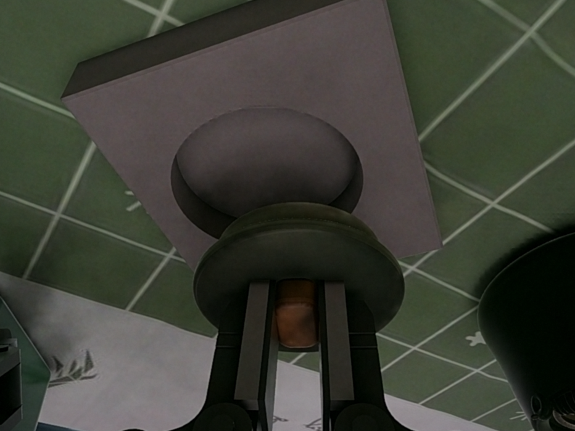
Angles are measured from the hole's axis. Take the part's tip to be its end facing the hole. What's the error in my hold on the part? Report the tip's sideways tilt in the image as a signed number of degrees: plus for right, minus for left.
2°
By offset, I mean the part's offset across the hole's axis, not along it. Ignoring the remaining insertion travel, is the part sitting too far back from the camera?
Yes.
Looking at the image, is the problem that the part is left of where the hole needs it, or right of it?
It's right of it.
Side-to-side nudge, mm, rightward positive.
-9.4 mm
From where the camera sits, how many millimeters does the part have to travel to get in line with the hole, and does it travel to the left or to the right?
9.4 mm, to the left
